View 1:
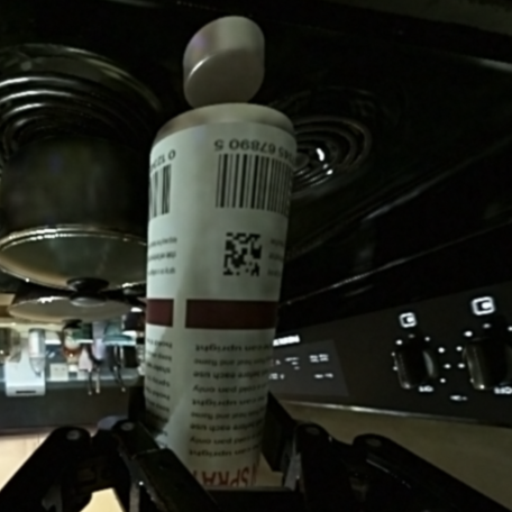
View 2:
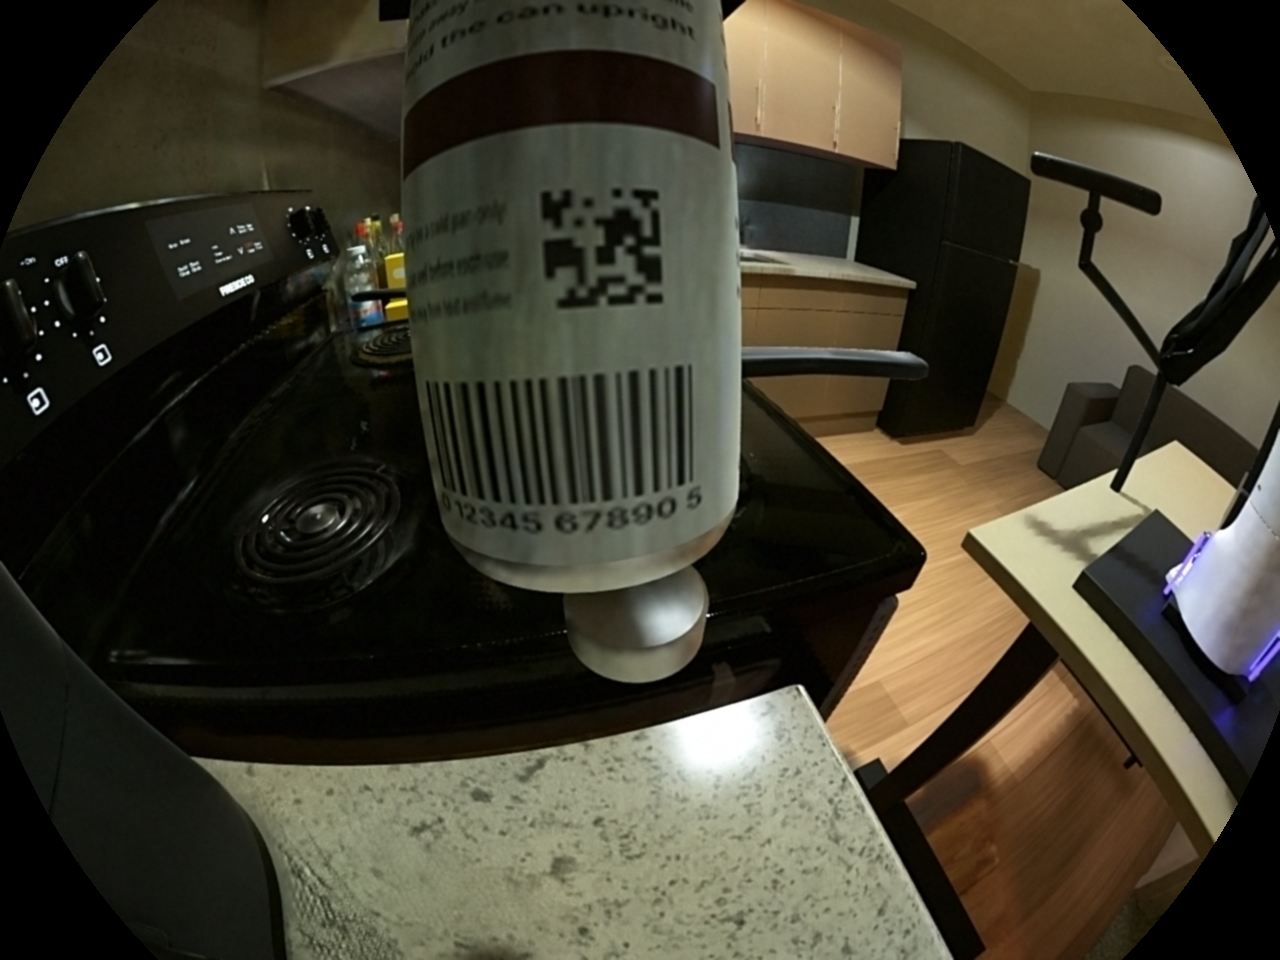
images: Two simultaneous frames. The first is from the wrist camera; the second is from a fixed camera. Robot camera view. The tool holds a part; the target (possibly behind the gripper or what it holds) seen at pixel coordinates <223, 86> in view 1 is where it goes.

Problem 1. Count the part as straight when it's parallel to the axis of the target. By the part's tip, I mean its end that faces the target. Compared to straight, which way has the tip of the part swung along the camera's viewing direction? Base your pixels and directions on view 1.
Toward the camera
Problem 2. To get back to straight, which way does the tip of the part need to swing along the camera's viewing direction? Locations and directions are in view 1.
Away from the camera
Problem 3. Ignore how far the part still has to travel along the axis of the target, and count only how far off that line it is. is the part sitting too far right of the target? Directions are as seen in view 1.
no
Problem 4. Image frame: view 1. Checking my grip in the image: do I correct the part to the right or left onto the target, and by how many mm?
Right, 0.9 mm
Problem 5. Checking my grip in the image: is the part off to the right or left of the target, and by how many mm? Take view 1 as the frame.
Left, 0.9 mm
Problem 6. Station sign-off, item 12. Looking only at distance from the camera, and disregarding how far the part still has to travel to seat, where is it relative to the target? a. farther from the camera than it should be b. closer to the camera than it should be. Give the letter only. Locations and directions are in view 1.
a
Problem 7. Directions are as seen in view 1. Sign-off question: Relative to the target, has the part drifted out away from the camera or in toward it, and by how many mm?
Out away from the camera, 13.9 mm
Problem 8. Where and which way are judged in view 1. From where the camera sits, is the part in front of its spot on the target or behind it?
behind
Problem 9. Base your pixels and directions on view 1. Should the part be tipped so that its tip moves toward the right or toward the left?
Its tip should move toward the left.
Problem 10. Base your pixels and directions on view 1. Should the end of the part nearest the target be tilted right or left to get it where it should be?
left
